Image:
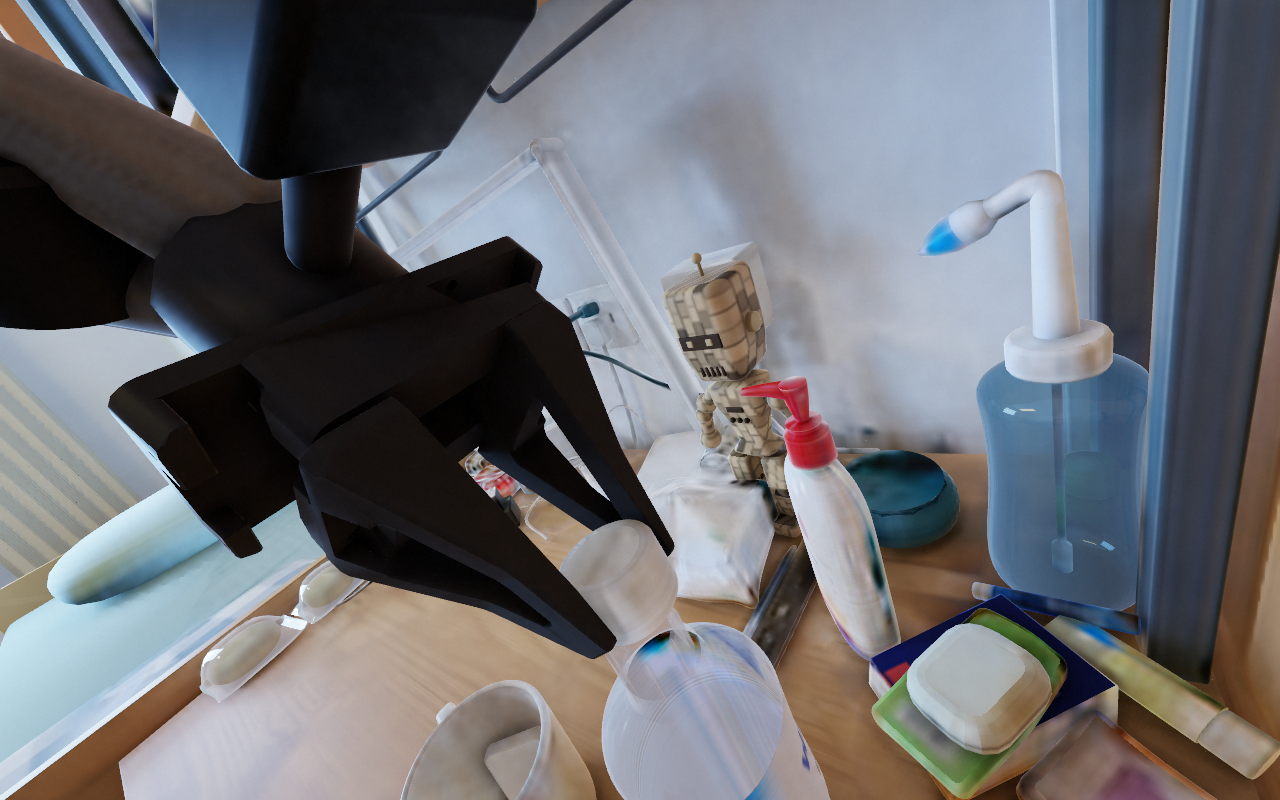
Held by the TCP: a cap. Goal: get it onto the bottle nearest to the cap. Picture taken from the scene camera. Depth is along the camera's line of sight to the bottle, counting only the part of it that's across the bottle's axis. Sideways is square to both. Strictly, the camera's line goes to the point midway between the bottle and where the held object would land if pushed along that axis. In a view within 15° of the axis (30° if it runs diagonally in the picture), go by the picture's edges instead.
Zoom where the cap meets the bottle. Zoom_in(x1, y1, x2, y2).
zoom_in(570, 520, 770, 720)
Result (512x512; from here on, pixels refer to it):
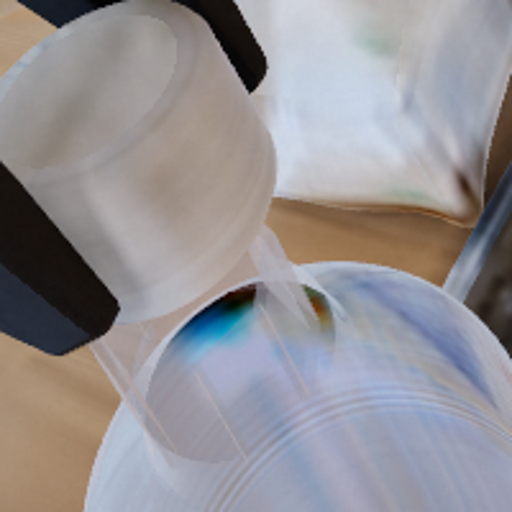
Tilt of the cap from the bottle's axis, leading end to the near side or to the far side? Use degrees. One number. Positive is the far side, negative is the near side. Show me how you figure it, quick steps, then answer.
Leading end at (162, 215)
10 mm back along its center line: (123, 150)
If it were straight, that would be at (127, 152)
The difference has a component of 4.3 px to the far side
At about 6.3 px/mm, that's 4.3 / 6.3 = 0.7 mm
Its top leans asin(0.7 / 10) = 4° that way, so its leading end points to the near side
Answer: -4
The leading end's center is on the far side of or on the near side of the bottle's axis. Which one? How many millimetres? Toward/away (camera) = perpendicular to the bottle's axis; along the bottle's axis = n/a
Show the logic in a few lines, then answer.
Leading end at (162, 215), bottle at (176, 280)
Gap along the axis ≈ 7.8 mm
Pushed straight on, it lands at (188, 262)
Its miss has a component of 7.0 px to the far side
Scale that way ≈ 6.94 px/mm
Offset = 7.0 / 6.94 = 1.0 mm
Answer: 1.0 mm to the far side
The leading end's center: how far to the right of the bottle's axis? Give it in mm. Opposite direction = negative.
2.2
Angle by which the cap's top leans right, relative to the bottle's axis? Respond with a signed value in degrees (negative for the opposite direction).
-1
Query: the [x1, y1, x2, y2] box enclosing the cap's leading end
[52, 120, 275, 328]
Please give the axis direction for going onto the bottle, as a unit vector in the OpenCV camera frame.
[0.37, 0.85, 0.38]
